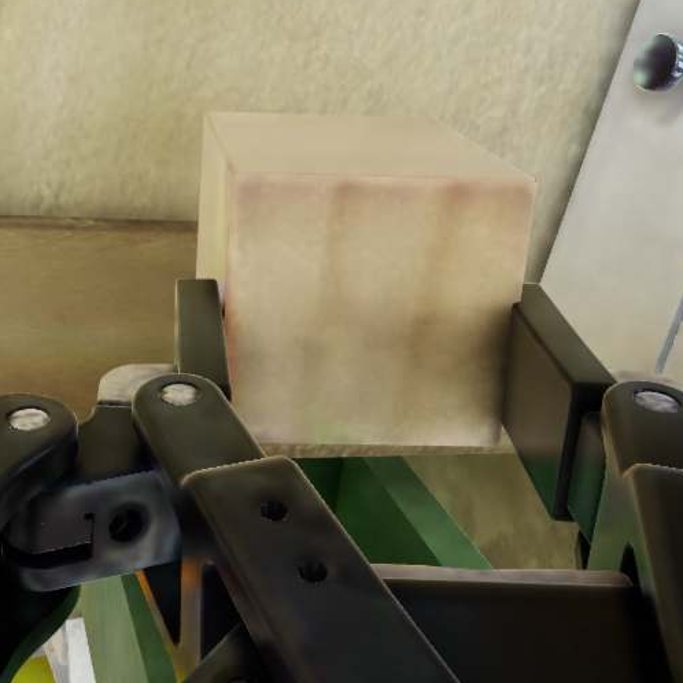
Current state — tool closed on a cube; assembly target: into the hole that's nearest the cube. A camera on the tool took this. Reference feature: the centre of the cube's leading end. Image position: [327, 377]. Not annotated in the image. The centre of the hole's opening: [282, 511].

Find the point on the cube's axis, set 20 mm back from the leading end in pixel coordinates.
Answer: [336, 278]
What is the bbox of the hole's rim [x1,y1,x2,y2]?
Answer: [135, 437, 463, 613]
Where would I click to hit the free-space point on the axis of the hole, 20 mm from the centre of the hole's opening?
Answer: [296, 420]
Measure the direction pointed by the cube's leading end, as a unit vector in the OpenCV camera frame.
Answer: [-0.03, 0.96, 0.27]
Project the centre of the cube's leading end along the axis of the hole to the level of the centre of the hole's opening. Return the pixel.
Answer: [307, 503]
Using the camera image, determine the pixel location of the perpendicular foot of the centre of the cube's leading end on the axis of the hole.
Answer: [301, 383]
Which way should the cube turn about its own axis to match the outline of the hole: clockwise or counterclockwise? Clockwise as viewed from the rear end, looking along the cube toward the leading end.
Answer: Counterclockwise
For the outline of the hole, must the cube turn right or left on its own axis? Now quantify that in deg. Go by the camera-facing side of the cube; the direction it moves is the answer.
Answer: 10 deg right
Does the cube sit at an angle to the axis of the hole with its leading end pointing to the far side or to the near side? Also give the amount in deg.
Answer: 0 deg
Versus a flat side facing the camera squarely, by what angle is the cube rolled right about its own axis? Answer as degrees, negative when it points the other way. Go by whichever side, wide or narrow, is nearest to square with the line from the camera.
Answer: 14
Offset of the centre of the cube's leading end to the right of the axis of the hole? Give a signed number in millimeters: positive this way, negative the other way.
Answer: 4.5
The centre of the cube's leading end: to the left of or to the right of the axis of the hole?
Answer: Right
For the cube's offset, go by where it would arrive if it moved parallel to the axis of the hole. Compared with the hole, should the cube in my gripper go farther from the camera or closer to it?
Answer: It should go closer to the camera.
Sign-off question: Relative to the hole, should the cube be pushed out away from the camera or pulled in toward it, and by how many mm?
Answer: In toward the camera, 4.5 mm
